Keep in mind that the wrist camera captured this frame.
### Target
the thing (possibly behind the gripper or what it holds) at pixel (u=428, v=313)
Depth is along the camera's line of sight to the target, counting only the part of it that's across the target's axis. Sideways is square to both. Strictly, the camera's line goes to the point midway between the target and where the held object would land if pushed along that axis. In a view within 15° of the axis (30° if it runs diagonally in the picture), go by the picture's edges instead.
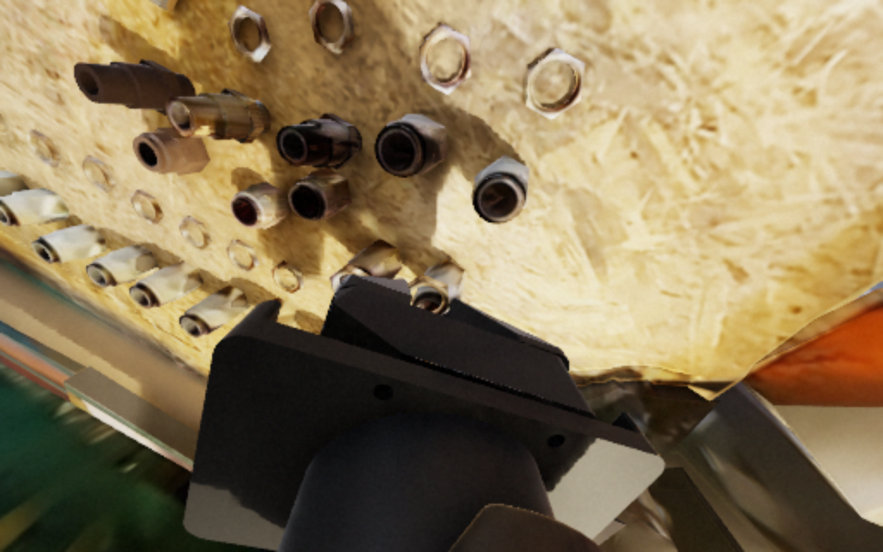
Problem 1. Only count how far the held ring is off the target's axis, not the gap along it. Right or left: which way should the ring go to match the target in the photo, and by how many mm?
Right, 6 mm
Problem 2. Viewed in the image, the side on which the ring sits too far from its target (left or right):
Left
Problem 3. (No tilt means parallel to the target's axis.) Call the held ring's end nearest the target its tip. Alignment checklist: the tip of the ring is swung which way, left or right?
left
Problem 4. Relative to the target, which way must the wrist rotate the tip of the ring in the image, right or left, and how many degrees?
Right, 14.6 degrees
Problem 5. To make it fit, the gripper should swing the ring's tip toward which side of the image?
Right
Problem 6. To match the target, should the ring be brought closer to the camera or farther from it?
Farther
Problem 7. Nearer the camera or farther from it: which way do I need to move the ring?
Farther from it.
